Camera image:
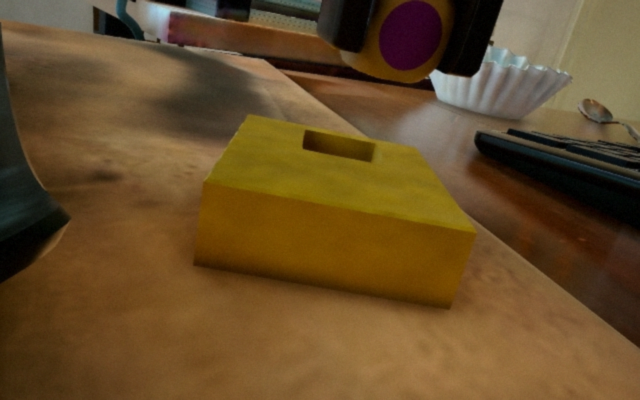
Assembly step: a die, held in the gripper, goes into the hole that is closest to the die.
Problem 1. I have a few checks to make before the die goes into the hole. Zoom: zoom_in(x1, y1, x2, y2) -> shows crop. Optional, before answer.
zoom_in(230, 0, 500, 270)
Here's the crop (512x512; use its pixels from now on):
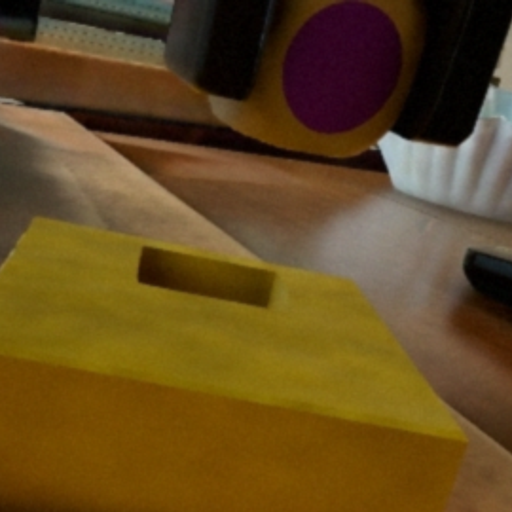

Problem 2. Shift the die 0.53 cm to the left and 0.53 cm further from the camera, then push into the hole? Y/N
No. Swing the die's back end 3 deg to the left and 7 deg further from the camera, pivoting on its lower end. Roll it 15 deg clockwise, as seen from its back end. Then make that move, and slide it straight in.

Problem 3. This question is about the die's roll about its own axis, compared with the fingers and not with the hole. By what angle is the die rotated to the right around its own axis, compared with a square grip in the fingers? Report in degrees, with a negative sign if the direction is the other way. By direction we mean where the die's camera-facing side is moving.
6

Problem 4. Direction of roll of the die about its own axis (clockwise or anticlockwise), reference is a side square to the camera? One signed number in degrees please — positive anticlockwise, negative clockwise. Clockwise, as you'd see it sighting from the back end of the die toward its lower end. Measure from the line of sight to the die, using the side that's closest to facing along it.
24

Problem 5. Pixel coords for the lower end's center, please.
(286, 131)

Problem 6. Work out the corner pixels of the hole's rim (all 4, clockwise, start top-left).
(140, 244), (277, 272), (296, 314), (136, 282)

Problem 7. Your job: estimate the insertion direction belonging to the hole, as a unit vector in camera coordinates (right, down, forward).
[-0.20, 0.91, 0.36]

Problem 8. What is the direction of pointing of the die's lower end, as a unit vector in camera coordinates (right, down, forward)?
[-0.23, 0.85, 0.48]

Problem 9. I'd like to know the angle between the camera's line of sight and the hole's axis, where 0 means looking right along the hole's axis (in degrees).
76

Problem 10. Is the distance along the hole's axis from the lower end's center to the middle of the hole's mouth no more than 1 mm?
No

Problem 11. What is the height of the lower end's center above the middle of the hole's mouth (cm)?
2.26

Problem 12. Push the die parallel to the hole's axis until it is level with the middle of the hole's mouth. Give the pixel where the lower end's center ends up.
(247, 294)
